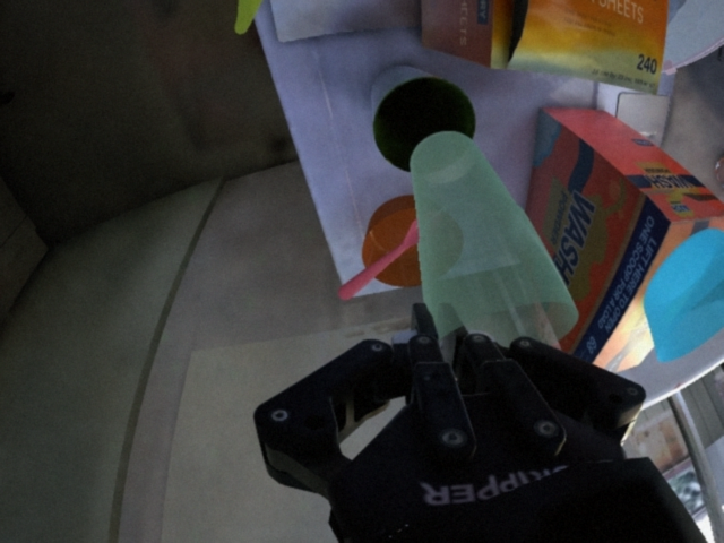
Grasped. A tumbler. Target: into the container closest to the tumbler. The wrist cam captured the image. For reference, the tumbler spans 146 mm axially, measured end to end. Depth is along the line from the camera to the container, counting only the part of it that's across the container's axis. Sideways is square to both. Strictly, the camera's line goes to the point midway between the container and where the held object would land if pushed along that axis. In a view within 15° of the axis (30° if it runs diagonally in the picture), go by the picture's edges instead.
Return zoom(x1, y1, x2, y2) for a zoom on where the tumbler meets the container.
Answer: zoom(290, 90, 660, 460)
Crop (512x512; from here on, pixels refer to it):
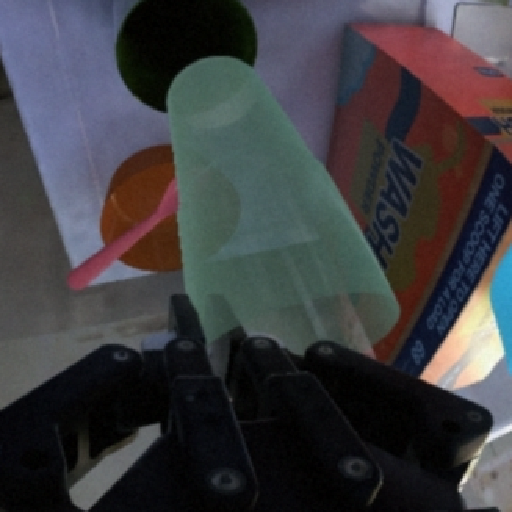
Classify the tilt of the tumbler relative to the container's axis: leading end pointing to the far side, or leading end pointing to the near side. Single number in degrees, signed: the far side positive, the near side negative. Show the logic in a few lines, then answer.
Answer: Leading end at [214, 95]
50 mm back along its center line: [238, 158]
If it were straight, that would be at [243, 143]
The difference has a component of 11.6 px to the far side
At about 1.71 px/mm, that's 11.6 / 1.71 = 6.8 mm
Its back end leans asin(6.8 / 50) = 8° that way, so its leading end points to the near side
Answer: -8
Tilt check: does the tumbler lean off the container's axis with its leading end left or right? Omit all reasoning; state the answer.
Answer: right
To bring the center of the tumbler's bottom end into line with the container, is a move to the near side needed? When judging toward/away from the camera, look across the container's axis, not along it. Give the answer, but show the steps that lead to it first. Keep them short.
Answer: Leading end at [214, 95], container at [189, 51]
Gap along the axis ≈ 8.1 mm
Pushed straight in, it lands at [210, 89]
Its miss has a component of 43.7 px to the far side
Scale that way ≈ 1.64 px/mm
Offset = 43.7 / 1.64 = 26.6 mm
Answer: yes
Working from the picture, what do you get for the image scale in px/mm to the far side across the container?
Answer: 1.7
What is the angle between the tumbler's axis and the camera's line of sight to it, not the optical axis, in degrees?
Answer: 39
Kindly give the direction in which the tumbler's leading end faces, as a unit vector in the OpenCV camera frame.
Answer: [-0.06, -0.81, 0.58]
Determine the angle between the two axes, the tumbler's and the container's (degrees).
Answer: 10
